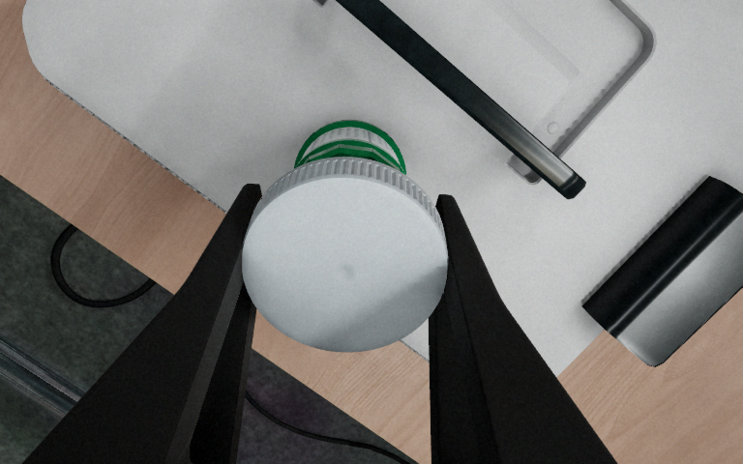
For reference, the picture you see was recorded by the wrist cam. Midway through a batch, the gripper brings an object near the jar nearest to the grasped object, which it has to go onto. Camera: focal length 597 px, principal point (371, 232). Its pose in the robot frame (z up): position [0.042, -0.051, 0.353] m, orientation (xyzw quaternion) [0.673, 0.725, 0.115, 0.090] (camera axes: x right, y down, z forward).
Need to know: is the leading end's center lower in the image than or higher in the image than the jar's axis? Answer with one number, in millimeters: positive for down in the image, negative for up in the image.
-2
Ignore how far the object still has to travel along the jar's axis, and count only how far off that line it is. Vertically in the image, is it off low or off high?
High
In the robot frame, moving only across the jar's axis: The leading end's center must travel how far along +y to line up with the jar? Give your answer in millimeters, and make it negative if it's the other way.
0
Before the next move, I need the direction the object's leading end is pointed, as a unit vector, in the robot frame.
[-0.20, 0.02, -0.98]
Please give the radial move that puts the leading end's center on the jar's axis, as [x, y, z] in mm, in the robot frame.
[2.3, 0.0, 0.0]
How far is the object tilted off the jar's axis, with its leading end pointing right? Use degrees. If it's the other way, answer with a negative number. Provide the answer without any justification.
2
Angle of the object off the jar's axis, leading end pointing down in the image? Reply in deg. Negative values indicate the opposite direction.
-12
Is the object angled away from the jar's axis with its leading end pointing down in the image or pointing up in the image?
up
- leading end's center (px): (346, 249)
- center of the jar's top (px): (348, 212)
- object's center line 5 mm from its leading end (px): (345, 261)
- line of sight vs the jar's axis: 15°
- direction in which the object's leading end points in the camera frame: [0.01, -0.48, 0.88]
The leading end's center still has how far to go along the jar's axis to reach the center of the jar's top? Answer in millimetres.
Hard to tell when looking along the axis: probably 34 to 51 mm. A side view would settle it.
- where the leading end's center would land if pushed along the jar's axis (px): (348, 204)
